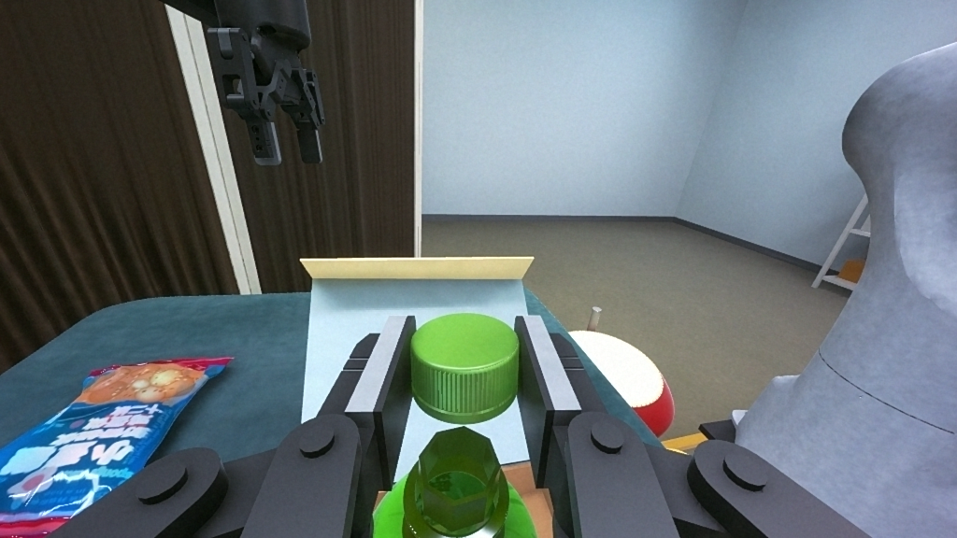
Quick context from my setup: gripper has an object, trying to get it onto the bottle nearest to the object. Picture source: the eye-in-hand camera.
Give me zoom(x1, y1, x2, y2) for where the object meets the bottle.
zoom(320, 238, 620, 538)
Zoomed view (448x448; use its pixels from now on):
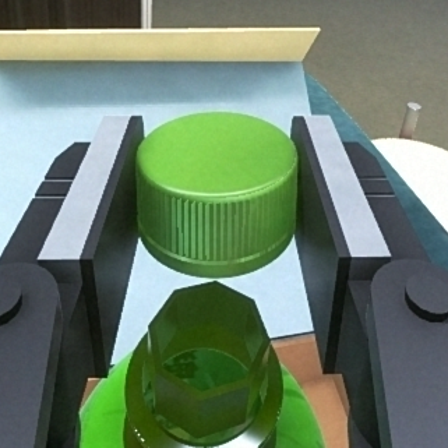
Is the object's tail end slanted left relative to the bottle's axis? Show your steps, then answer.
Bottom at [217, 217]
10 mm back along its center line: [217, 173]
If it were straight, that would be at [220, 176]
The difference has a component of 3.9 px left
At about 5.37 px/mm, that's 3.9 / 5.37 = 0.7 mm
Its tail end leans asin(0.7 / 10) = 4° that way, so its bottom points right
Final answer: Yes
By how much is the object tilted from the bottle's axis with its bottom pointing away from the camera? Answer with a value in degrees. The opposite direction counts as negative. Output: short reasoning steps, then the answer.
If it were straight, the object would be seen about 46° from end-on
It's seen about 50° from end-on
Its tail end leans 50 - 46 = 4° farther from the camera, so its bottom points closer to the camera
Final answer: -4
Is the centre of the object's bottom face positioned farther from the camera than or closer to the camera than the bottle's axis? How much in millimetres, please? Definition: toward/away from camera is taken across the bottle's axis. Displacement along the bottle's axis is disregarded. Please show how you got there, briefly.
Bottom at [217, 217], bottle at [209, 333]
Gap along the axis ≈ 24.2 mm
Pushed straight on, it lands at [209, 302]
Its miss has a component of 30.6 px farther from the camera
Scale that way ≈ 4.49 px/mm
Offset = 30.6 / 4.49 = 6.8 mm
Final answer: 6.8 mm farther
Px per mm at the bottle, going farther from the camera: 4.8
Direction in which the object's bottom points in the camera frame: [-0.01, 0.94, 0.34]
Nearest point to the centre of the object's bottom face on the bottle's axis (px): [217, 245]
